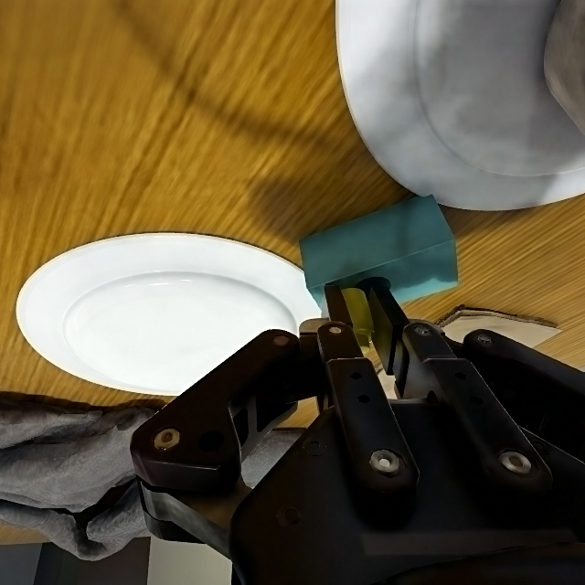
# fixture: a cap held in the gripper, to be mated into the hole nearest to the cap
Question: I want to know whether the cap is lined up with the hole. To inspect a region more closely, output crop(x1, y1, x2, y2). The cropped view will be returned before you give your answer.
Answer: crop(260, 210, 410, 360)
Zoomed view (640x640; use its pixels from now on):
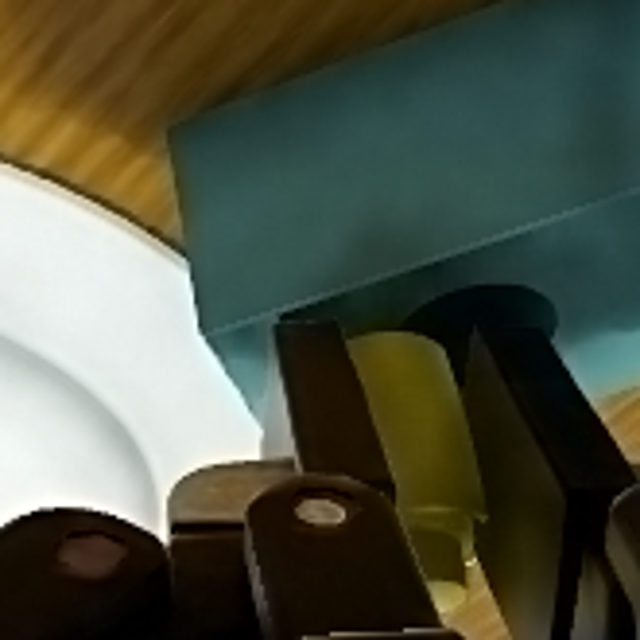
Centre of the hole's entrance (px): (473, 337)
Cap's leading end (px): (376, 369)
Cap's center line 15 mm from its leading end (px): (399, 492)
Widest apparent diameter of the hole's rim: 172 px
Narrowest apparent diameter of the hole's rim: 96 px
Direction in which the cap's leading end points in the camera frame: [-0.08, -0.84, 0.53]
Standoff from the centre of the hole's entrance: 3 mm
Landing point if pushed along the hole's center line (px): (371, 348)

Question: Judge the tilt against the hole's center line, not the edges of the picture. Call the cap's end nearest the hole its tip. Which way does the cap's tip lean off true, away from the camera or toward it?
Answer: Toward
